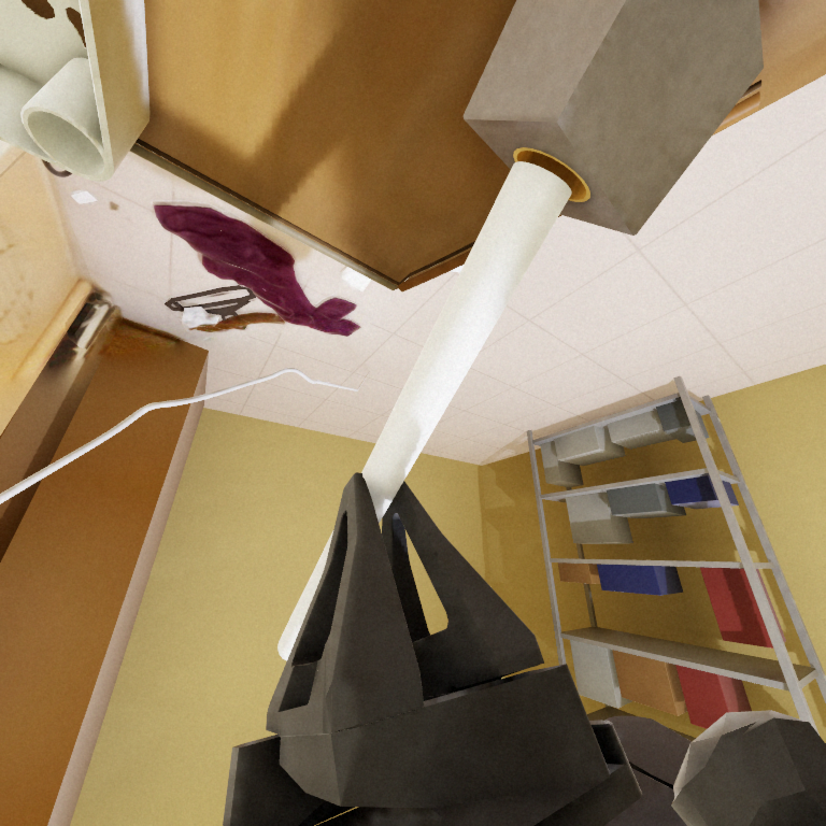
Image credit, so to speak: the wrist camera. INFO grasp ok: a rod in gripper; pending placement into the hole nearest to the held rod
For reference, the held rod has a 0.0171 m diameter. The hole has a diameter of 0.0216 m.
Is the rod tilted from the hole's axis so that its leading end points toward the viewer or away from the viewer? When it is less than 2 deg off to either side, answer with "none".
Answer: none

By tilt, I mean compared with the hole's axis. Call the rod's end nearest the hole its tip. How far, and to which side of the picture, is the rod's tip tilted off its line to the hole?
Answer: 3.2° to the left

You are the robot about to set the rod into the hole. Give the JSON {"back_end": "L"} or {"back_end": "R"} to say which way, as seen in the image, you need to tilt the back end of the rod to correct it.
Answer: {"back_end": "L"}

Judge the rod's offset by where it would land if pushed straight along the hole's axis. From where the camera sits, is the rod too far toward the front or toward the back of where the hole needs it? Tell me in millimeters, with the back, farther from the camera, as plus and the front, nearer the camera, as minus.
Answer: -3.8 mm

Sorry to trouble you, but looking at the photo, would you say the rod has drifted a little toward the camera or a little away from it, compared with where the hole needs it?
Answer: toward

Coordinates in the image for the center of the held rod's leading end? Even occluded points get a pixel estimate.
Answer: (542,180)

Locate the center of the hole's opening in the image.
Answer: (550,176)

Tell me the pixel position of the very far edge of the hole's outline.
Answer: (543,187)

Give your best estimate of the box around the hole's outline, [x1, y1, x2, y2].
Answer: [516, 150, 586, 199]

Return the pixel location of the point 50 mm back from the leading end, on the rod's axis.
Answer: (452,346)

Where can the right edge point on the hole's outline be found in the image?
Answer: (584,197)

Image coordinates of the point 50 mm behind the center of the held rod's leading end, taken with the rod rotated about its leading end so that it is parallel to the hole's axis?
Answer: (444,343)

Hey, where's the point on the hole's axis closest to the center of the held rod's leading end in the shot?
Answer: (544,187)

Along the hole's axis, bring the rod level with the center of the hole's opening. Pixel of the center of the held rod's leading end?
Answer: (548,169)
